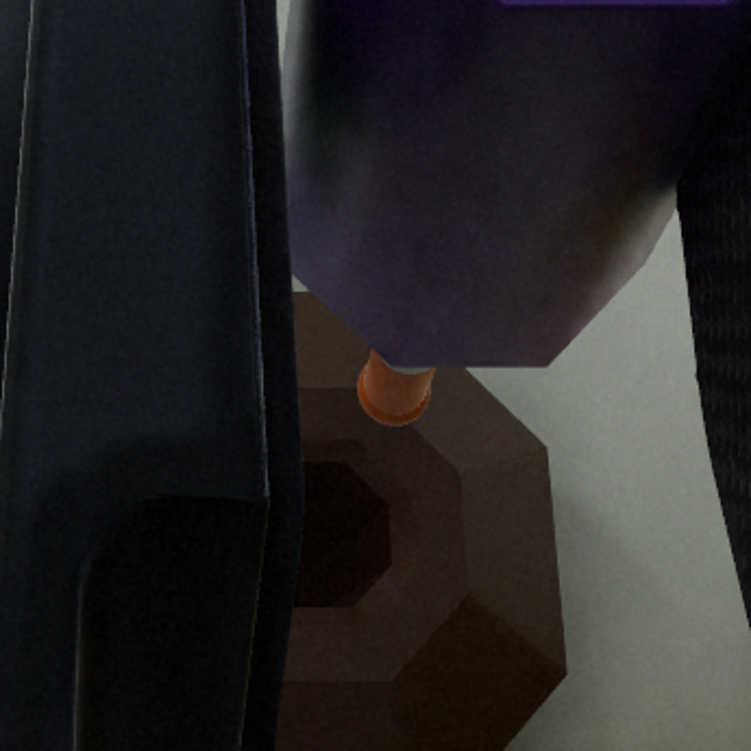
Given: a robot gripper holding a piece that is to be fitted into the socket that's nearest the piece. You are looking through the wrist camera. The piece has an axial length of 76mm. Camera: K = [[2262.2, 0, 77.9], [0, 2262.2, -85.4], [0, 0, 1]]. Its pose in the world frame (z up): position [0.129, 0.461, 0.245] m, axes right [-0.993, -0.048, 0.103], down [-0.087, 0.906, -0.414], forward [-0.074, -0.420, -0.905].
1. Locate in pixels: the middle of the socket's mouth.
[324, 530]

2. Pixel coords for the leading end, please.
[390, 399]

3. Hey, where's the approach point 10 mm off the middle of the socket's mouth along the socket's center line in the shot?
[351, 507]

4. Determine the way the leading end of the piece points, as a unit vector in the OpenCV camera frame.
[0.03, 0.47, 0.88]

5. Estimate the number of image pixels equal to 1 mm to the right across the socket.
12.8

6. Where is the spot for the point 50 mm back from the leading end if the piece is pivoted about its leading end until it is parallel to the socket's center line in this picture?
[647, 151]

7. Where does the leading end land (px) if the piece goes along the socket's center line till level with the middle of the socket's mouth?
[295, 491]

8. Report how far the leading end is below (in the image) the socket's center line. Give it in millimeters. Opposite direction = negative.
-3

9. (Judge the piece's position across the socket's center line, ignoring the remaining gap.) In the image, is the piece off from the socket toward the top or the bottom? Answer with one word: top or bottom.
top

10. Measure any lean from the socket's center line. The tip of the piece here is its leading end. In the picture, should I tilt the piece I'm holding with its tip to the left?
Yes

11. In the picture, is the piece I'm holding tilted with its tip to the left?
No

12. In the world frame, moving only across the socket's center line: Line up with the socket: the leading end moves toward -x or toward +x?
-x

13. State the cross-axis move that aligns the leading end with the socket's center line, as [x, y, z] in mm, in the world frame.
[-2.3, 2.8, 0.0]

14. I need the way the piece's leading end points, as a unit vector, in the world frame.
[-0.14, 0.06, -0.99]

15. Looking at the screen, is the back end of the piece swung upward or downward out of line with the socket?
upward
